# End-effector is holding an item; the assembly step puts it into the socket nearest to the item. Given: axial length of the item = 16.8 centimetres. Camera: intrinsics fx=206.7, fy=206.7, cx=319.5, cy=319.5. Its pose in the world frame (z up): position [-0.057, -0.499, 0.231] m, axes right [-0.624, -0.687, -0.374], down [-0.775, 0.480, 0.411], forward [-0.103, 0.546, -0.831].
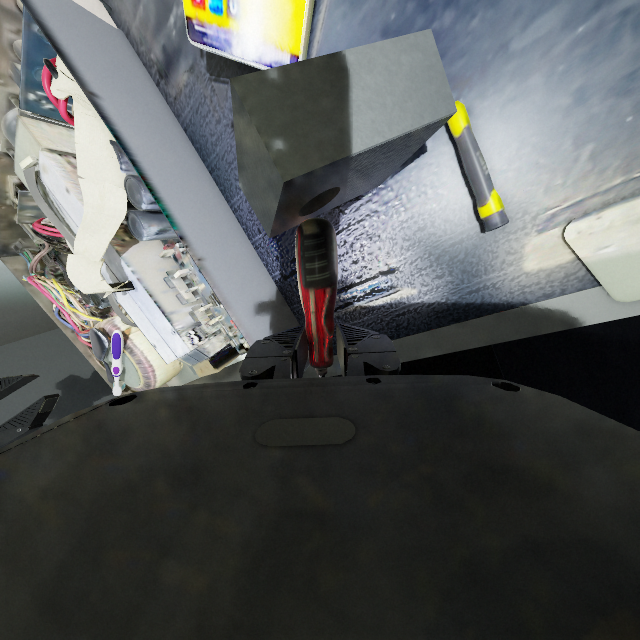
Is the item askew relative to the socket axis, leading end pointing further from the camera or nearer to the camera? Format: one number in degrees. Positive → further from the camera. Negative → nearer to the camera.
4
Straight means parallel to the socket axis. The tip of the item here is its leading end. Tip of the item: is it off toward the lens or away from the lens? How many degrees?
Away from the lens, 4°
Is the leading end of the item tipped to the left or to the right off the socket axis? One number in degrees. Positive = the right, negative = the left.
26
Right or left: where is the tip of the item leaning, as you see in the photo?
right
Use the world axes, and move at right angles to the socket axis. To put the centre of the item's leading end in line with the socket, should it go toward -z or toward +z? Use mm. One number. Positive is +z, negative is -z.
5.4
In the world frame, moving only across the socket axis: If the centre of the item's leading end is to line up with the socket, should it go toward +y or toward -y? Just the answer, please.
-y
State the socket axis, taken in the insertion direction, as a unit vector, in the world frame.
[0.98, -0.19, 0.00]
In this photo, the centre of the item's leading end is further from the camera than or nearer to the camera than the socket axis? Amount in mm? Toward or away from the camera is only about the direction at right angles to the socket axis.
Unclear from this view: somewhere between 2.0 mm further and 13.0 mm further. A closer look or another angle would help.
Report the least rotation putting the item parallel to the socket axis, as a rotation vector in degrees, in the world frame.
[-2, -12, 23]
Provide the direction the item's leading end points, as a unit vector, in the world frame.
[0.81, -0.55, -0.21]
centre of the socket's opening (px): [318, 202]
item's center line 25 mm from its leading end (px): [316, 253]
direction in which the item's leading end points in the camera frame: [-0.05, -0.98, -0.21]
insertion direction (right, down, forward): [-0.48, -0.85, -0.21]
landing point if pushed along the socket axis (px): [311, 211]
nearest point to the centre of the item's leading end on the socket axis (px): [322, 210]
